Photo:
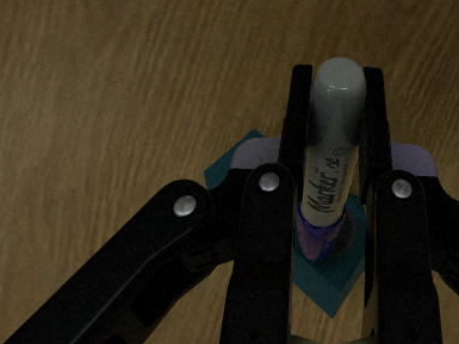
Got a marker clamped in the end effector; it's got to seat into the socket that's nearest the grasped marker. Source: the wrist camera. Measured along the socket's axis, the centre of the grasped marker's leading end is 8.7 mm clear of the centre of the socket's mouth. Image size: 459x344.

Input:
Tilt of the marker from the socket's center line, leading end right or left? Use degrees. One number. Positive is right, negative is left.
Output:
0
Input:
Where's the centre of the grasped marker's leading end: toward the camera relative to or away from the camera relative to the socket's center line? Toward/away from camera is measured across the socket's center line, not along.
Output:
toward
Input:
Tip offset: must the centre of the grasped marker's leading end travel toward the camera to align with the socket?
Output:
no
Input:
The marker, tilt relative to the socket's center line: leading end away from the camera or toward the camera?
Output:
away
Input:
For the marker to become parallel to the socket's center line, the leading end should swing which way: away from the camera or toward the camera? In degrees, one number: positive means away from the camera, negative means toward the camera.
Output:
-2
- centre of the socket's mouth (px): (329, 227)
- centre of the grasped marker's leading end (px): (316, 244)
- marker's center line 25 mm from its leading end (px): (319, 223)
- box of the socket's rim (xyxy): [306, 204, 352, 252]
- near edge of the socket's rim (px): (325, 252)
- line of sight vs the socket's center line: 24°
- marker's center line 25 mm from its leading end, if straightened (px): (319, 221)
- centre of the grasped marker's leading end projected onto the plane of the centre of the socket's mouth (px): (315, 252)
